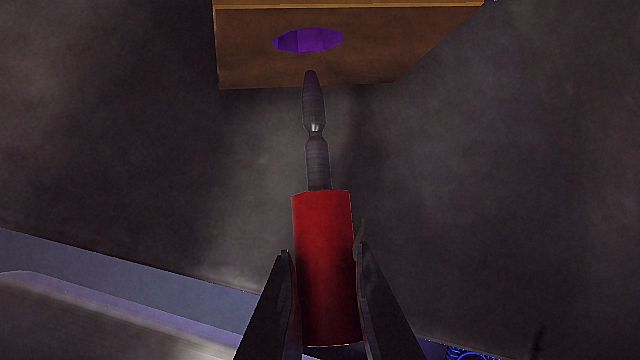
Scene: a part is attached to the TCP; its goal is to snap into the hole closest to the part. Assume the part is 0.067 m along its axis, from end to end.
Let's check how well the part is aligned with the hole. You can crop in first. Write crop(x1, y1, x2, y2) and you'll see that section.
crop(30, 0, 390, 360)
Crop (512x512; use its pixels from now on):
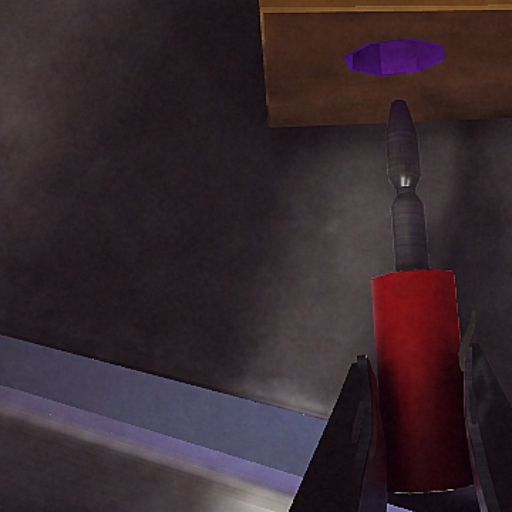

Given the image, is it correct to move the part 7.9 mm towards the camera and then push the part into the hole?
Not yet. Tilt the part's back end 7.0° away from the camera, pivoting on its leading end. Then make that move, and push it straight in.

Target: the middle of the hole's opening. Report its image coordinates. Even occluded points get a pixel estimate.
(395, 58)

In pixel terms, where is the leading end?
(398, 101)

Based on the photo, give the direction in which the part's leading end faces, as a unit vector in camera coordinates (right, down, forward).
[-0.08, -0.98, 0.20]

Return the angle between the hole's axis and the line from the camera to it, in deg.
70.6°

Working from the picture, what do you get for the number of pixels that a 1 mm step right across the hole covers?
5.9

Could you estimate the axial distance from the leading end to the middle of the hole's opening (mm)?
5.3 mm

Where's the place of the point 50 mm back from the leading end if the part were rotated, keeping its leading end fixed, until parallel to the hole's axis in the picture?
(422, 380)

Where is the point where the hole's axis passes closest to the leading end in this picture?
(397, 88)

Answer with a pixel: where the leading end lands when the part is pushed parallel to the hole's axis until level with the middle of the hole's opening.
(396, 73)
